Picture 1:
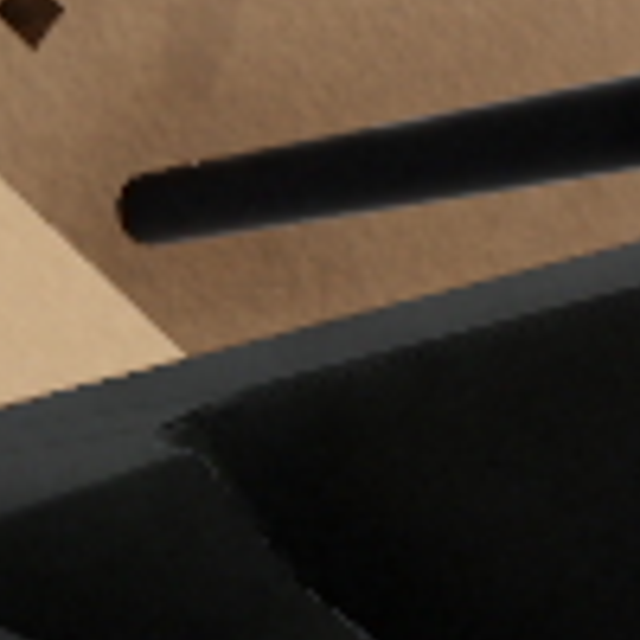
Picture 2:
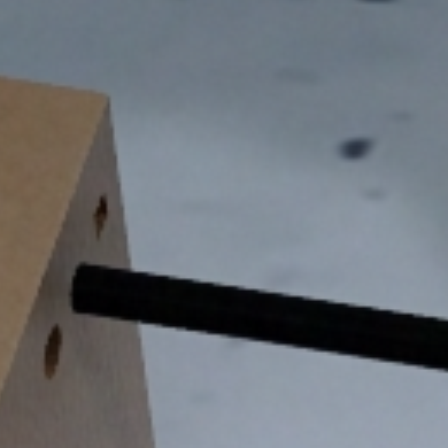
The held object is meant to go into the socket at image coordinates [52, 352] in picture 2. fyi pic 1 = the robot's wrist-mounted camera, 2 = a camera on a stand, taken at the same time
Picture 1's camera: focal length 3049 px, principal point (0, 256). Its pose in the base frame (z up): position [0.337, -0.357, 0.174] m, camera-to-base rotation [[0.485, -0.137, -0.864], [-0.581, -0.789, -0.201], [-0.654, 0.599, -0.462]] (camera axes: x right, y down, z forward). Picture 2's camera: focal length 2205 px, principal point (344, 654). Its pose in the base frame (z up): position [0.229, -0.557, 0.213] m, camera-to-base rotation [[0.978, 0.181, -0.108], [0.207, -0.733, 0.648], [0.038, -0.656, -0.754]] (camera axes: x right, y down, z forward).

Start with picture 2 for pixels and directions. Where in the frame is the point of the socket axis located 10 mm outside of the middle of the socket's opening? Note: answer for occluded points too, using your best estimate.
(152, 369)
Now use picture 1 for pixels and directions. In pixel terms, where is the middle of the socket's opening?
(217, 195)
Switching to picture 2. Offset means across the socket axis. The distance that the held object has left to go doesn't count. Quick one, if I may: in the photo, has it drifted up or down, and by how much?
Up, 6.5 mm
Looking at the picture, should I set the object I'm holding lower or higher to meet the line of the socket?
lower
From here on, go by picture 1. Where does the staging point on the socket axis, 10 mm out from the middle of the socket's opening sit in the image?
(304, 170)
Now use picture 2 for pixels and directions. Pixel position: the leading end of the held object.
(79, 287)
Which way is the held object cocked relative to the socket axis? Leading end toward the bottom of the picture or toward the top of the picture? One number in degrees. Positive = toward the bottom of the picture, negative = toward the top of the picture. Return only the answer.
1
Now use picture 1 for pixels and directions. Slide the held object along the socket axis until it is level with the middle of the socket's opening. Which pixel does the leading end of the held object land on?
(132, 214)
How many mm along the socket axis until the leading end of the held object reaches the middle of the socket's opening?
2.1 mm
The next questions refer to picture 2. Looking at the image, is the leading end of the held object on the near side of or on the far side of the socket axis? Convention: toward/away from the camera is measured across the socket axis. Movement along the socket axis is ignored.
near side
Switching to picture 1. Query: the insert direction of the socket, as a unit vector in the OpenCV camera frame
[-0.49, 0.14, 0.86]
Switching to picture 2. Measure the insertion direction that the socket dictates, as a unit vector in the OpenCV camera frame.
[-0.98, -0.18, 0.11]
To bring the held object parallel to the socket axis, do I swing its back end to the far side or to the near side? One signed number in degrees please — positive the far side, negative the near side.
3
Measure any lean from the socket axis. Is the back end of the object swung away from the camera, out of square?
No
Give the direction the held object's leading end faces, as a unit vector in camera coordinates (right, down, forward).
[-0.97, -0.18, 0.17]
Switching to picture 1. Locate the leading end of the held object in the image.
(149, 209)
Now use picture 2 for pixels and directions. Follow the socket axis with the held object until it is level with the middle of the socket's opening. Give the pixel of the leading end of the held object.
(57, 284)
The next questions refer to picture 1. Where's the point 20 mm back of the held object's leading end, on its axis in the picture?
(328, 177)
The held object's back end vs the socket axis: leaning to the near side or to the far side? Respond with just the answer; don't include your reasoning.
near side
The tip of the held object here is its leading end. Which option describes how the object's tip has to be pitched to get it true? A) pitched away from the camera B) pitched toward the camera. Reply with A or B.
B
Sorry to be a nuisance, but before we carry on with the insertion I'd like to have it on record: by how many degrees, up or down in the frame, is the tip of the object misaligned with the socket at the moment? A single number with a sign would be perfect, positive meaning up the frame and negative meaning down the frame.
+3°
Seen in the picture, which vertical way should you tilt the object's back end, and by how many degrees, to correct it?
Up, 3°
